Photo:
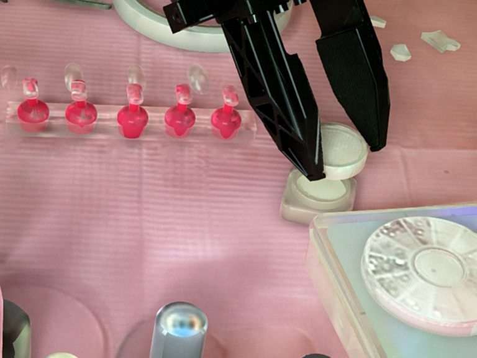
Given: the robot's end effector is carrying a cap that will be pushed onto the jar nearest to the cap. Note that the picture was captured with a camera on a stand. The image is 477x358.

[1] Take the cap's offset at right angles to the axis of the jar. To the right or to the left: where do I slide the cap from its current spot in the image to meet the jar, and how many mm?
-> To the left, 0.9 mm
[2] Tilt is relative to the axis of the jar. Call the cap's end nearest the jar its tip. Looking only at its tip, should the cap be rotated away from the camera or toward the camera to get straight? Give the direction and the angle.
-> Toward the camera, 1.6°
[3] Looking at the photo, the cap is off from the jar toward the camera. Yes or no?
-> No
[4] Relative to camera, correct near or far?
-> Near
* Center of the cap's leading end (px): (330, 155)
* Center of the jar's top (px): (322, 182)
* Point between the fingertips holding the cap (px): (346, 166)
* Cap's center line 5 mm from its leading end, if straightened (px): (332, 146)
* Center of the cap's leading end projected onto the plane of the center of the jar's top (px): (326, 172)
